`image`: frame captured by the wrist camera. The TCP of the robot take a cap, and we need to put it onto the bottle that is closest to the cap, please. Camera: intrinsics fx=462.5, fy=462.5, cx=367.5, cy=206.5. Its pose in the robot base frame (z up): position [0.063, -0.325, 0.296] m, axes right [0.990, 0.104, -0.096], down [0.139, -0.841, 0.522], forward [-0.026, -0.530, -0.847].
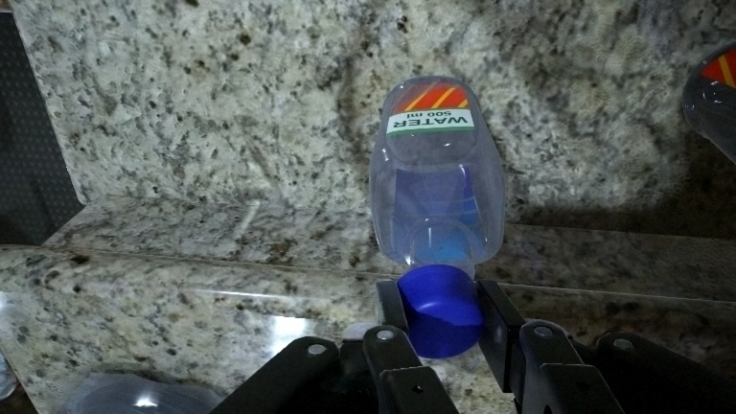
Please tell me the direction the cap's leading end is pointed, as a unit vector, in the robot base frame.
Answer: [-0.13, 0.03, -0.99]
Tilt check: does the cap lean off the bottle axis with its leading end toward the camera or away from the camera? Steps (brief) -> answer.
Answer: If it were straight, the cap would be seen about 42° from end-on
It's seen about 46° from end-on
Its tail end leans 46 - 42 = 4° away from the camera, so its leading end points toward the camera
So: Toward
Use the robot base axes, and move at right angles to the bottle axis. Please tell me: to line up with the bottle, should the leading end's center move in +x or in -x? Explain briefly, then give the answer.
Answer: Move right ≈ 3.8 mm, along [0.98, 0.22, 0.00]
Move away from the camera ≈ 1.9 mm, along [0.22, -0.98, 0.00]
x: 3.8 × 0.98 + 1.9 × 0.22 = 4.1 mm
So: +x
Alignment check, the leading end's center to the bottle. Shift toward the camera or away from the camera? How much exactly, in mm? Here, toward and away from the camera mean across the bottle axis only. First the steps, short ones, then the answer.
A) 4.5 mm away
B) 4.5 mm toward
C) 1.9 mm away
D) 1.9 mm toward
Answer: Leading end at [433, 295], bottle at [442, 272]
Gap along the axis ≈ 15.2 mm
Pushed straight on, it lands at [432, 268]
Its miss has a component of 3.8 px toward the camera
Scale that way ≈ 1.98 px/mm
Offset = 3.8 / 1.98 = 1.9 mm
So: C
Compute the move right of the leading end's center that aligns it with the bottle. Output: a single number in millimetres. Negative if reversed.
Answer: 3.8
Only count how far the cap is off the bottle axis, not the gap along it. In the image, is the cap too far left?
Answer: Yes
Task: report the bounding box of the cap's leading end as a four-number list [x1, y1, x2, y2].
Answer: [391, 263, 475, 324]
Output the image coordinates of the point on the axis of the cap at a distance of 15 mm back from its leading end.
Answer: [439, 326]
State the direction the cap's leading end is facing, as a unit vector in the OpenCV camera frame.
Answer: [-0.03, -0.56, 0.83]
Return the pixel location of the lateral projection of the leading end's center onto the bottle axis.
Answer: [443, 298]
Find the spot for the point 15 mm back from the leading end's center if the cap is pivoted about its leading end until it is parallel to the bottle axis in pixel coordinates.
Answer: [434, 325]
